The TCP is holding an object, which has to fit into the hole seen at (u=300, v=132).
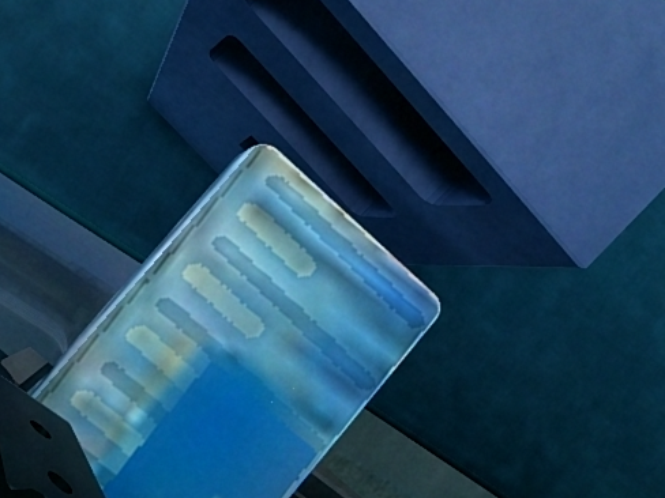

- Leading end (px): [342, 221]
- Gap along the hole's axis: 14.1 mm
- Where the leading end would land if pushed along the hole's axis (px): [387, 174]
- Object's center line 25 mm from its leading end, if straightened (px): [263, 303]
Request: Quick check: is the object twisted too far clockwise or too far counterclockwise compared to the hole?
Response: counterclockwise
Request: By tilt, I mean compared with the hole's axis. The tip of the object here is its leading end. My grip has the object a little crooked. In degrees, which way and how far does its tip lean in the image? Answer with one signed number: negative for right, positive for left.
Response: 3°
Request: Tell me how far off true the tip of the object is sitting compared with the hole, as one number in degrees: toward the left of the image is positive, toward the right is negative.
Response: 3°
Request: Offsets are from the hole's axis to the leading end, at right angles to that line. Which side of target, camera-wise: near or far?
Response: Near.
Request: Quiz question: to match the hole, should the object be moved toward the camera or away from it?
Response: Away from it
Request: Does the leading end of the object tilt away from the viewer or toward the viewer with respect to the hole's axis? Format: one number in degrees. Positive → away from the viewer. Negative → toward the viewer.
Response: +3
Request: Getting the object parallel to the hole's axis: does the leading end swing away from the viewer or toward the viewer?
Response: Toward
